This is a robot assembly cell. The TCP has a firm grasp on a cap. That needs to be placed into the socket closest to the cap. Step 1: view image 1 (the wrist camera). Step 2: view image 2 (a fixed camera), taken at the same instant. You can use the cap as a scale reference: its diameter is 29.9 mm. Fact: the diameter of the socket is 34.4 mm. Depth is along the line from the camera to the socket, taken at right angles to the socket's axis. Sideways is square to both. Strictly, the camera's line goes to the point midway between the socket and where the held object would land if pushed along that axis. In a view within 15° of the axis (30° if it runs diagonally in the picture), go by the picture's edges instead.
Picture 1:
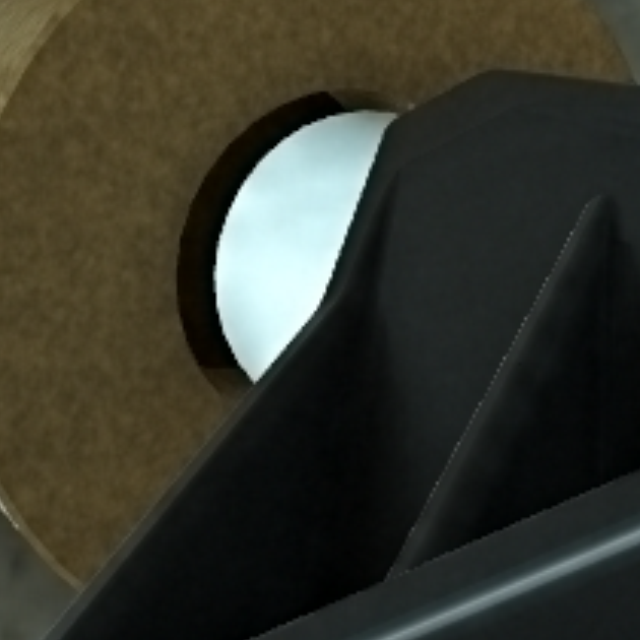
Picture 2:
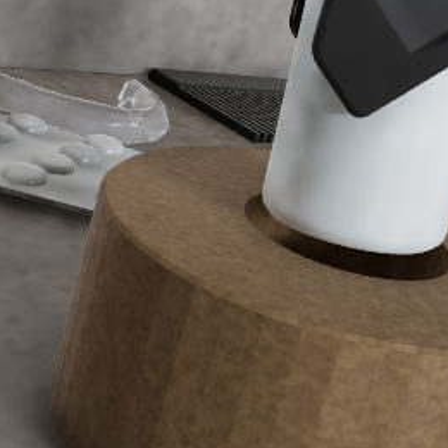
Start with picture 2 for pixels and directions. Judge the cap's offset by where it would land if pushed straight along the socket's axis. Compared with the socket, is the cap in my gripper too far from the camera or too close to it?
It's too close to the camera.
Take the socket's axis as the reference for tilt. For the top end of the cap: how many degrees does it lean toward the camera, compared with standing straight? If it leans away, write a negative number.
-3.3°
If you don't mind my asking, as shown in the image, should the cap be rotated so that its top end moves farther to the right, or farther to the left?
Its top end should move 3.0° farther to the right.
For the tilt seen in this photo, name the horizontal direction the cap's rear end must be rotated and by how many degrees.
Right, 3.0°
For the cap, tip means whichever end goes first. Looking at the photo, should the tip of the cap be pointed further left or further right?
It should be pointed further left.
